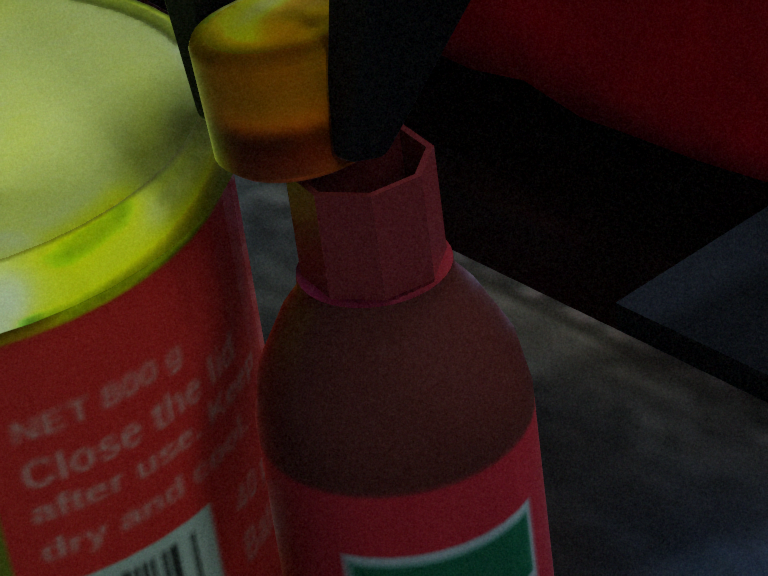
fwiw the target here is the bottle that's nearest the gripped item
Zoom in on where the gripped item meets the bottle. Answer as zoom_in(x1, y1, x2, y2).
zoom_in(160, 0, 600, 440)
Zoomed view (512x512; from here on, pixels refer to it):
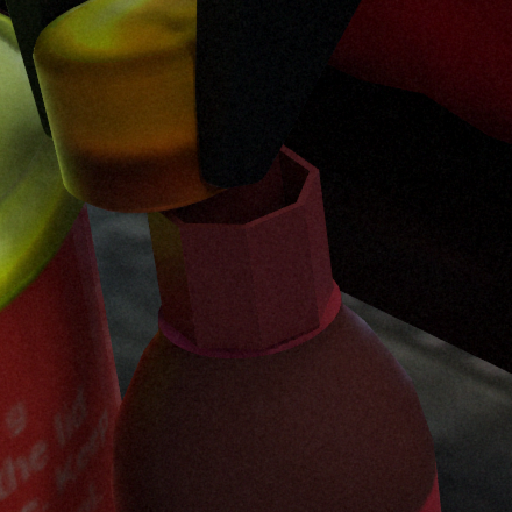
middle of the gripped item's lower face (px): x=166, y=168
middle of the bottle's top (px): x=232, y=185
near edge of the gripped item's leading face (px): x=172, y=213
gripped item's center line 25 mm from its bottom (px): x=135, y=31
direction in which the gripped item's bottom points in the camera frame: [0.19, 0.86, 0.48]
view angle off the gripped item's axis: 64.2°
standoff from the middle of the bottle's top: 2.2 mm
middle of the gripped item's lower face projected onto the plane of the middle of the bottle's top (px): x=168, y=180

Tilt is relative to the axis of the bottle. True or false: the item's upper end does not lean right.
true

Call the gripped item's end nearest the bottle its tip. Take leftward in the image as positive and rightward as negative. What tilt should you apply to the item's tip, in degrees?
3.6°

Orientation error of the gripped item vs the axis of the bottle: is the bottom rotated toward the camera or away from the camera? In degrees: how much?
toward, 3.7°

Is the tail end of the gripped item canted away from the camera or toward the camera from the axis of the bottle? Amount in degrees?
away, 3.7°

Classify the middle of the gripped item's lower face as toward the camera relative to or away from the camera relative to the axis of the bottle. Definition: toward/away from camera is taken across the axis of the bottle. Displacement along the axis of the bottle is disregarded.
away

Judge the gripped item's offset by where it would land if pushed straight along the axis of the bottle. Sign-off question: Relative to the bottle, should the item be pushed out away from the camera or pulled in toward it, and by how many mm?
In toward the camera, 4.8 mm
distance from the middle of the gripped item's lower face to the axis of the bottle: 11.2 mm
